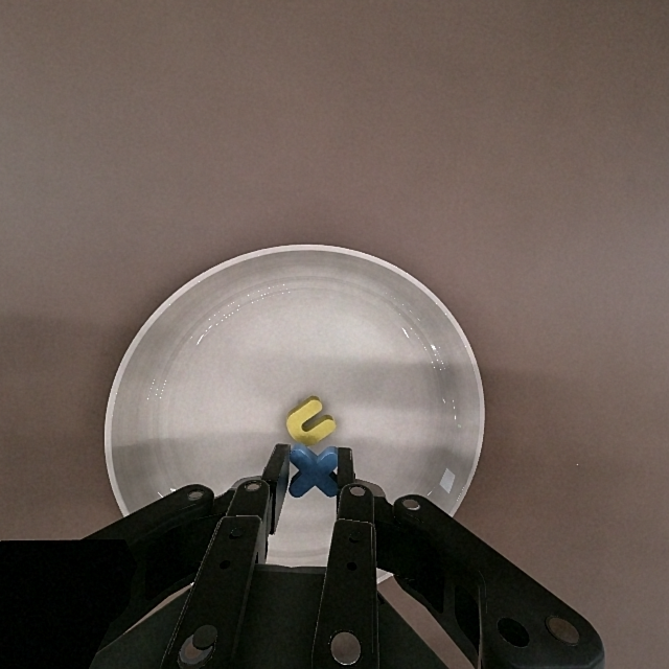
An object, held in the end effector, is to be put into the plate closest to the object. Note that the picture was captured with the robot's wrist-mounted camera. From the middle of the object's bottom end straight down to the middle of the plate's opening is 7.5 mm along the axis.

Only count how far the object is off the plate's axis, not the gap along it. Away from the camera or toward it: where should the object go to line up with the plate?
Toward it
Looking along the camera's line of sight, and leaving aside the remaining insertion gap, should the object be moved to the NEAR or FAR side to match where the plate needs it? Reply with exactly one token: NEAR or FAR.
NEAR
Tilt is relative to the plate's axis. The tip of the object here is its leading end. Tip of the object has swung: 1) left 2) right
2
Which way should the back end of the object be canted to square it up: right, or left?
It should be canted right.
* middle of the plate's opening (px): (313, 436)
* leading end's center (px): (315, 466)
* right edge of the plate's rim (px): (479, 396)
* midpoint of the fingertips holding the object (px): (315, 467)
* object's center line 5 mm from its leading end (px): (314, 471)
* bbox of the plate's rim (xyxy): [114, 251, 480, 601]
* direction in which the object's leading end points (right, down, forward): [0.02, -0.08, 1.00]
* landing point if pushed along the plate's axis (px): (314, 458)
